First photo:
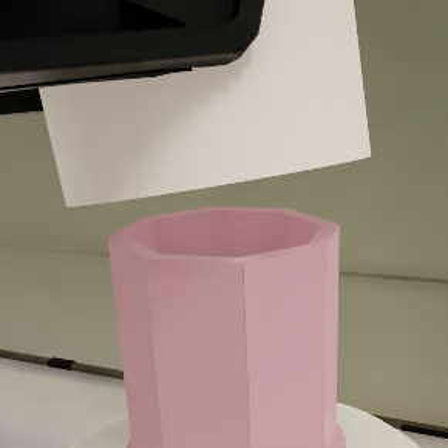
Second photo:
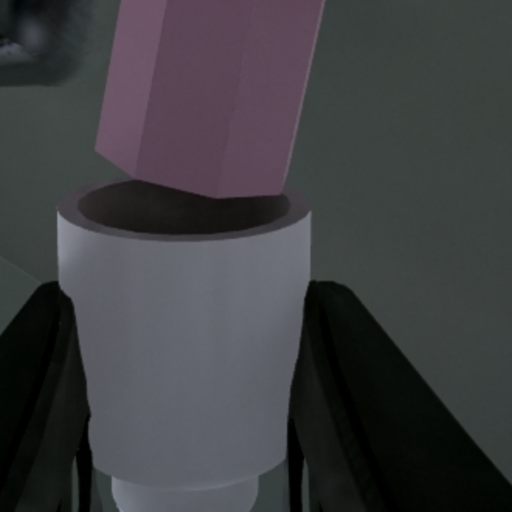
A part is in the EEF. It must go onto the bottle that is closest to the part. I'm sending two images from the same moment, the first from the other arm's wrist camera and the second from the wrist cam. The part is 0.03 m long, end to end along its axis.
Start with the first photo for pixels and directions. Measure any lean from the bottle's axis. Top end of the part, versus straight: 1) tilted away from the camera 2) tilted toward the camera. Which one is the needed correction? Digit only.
2
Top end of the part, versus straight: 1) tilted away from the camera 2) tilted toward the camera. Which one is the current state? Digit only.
1
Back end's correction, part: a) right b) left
a
